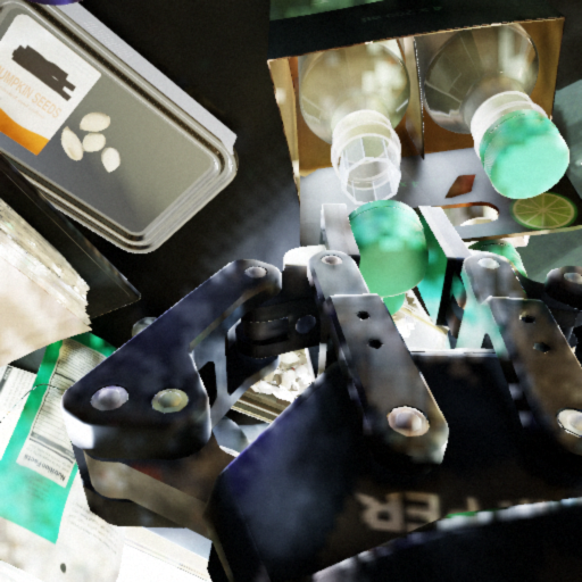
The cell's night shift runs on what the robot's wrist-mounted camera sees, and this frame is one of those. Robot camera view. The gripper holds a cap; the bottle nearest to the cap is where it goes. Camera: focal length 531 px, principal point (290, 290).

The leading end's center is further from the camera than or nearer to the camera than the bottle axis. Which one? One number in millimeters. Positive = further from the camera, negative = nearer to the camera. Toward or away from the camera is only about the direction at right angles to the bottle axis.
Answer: 2.3
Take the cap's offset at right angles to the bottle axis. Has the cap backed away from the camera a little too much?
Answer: Yes
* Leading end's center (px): (380, 231)
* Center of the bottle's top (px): (371, 182)
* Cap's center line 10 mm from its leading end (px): (384, 252)
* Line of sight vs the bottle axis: 34.7°
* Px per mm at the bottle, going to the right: 2.9
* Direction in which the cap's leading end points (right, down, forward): [0.00, -0.72, 0.69]
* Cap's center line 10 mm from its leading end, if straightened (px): (384, 252)
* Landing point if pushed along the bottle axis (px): (372, 188)
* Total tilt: 0.8°
